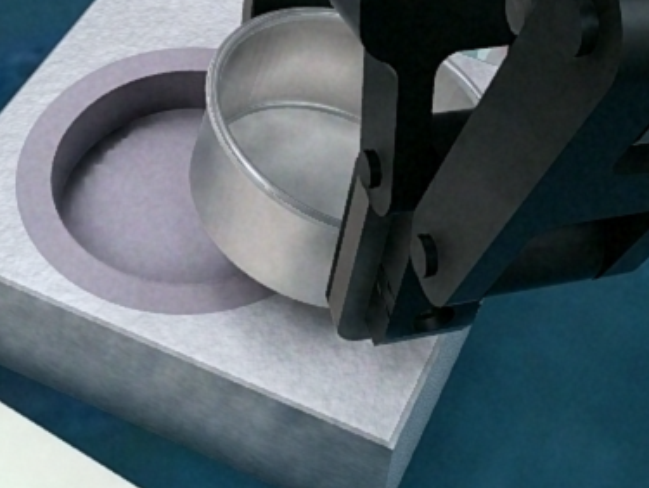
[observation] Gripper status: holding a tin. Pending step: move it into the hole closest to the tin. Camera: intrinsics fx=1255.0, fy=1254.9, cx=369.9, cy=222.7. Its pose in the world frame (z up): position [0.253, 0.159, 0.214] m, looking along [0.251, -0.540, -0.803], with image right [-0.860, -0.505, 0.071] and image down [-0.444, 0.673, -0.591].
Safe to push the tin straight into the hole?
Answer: Not yet. Tilt the tin's top 15° left and 4° towards the camera, pivoting on its leading end. Move the tin 23 mm left and 14 mm away from the camera. Then guide it straight in.
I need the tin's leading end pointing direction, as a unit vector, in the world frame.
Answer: [0.19, 0.20, -0.96]
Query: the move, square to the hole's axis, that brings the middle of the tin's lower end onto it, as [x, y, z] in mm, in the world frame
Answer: [26.9, 1.3, 0.0]
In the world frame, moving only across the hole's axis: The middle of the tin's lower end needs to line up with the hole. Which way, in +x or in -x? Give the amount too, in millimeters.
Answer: +x, 27 mm
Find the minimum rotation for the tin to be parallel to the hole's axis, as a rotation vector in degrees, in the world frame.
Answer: [-12, 11, 0]
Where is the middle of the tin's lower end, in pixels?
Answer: (321, 201)
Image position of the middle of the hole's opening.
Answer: (190, 170)
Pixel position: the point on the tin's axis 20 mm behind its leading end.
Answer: (359, 122)
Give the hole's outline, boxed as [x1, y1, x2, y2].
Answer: [50, 70, 325, 283]
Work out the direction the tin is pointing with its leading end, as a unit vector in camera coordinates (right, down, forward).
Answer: [-0.33, 0.62, 0.71]
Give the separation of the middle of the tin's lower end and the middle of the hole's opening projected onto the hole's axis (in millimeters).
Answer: 9 mm
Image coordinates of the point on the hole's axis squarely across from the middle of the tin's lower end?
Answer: (188, 139)
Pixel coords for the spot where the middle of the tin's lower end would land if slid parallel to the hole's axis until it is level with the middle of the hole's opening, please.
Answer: (319, 231)
